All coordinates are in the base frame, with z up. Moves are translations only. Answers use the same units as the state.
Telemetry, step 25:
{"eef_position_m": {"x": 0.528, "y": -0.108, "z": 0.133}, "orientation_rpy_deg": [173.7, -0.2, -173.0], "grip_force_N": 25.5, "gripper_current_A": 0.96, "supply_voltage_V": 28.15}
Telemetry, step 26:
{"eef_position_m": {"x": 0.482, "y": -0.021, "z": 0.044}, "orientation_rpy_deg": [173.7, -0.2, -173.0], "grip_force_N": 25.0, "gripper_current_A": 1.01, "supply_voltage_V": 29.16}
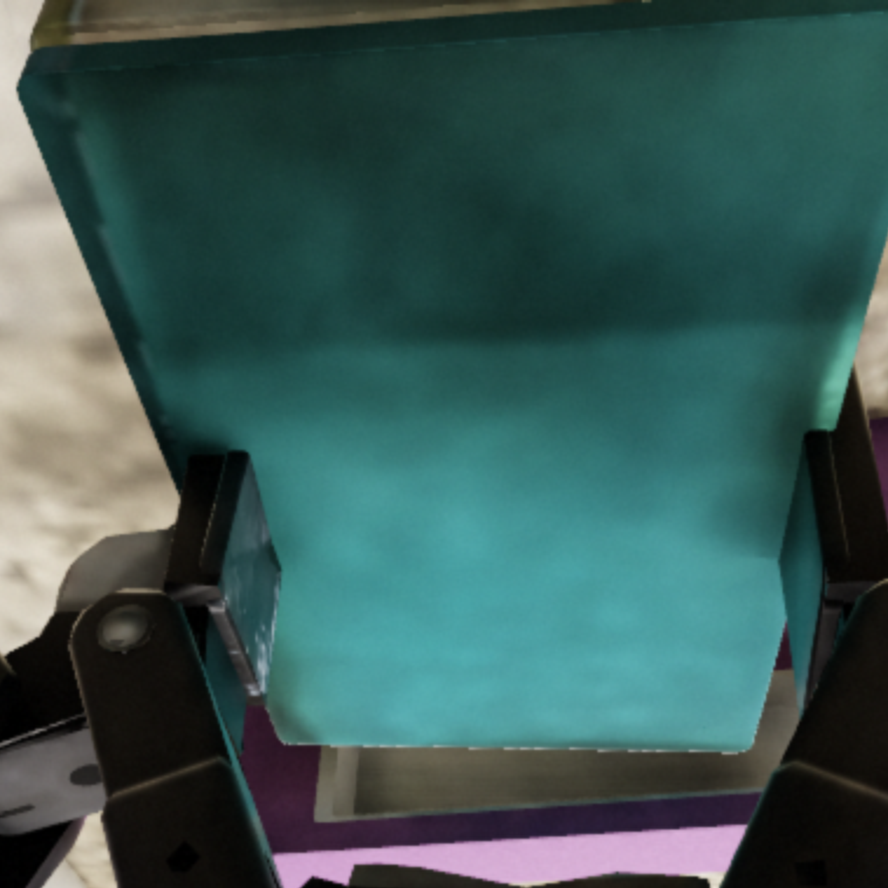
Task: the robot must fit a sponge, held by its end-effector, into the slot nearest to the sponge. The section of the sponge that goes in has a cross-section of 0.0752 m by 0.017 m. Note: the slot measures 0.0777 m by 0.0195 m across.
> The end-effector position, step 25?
{"x": 0.528, "y": -0.108, "z": 0.133}

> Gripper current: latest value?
1.01 A
